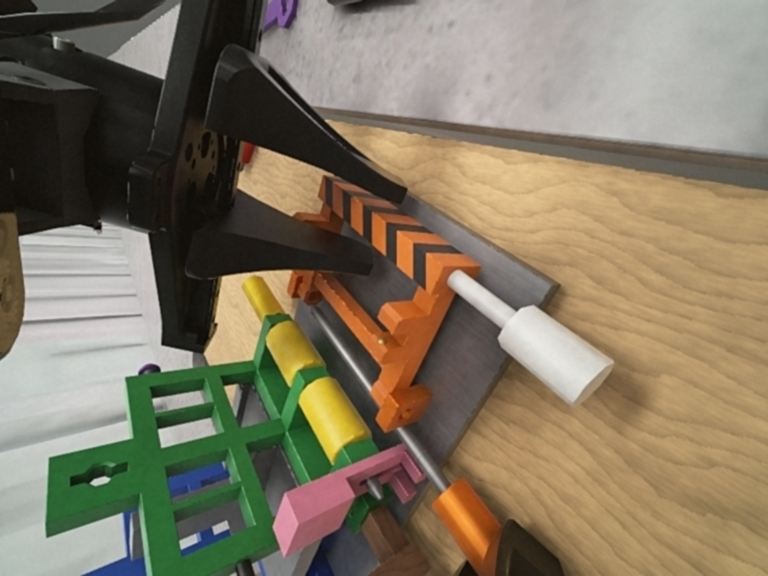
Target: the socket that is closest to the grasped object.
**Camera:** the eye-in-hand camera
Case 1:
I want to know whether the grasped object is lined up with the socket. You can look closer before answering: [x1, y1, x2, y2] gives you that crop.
[260, 250, 360, 350]
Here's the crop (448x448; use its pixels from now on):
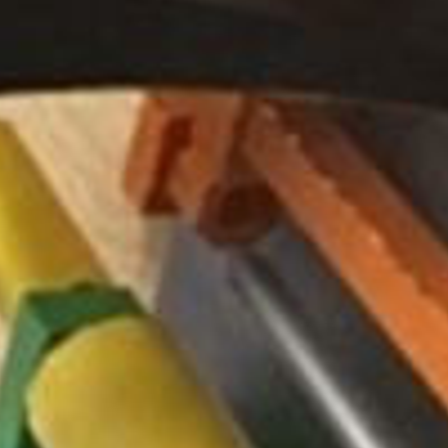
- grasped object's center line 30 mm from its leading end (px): (350, 412)
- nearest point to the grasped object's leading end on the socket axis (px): (261, 230)
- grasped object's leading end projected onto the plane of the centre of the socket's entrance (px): (215, 228)
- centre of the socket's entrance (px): (244, 209)
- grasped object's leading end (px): (232, 250)
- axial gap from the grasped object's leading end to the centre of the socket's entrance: 5 mm
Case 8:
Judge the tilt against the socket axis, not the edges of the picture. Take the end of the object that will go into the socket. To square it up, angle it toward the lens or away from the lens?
Away from the lens
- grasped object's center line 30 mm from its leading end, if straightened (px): (342, 398)
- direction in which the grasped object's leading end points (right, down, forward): [-0.57, -0.61, 0.55]
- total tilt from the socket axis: 6°
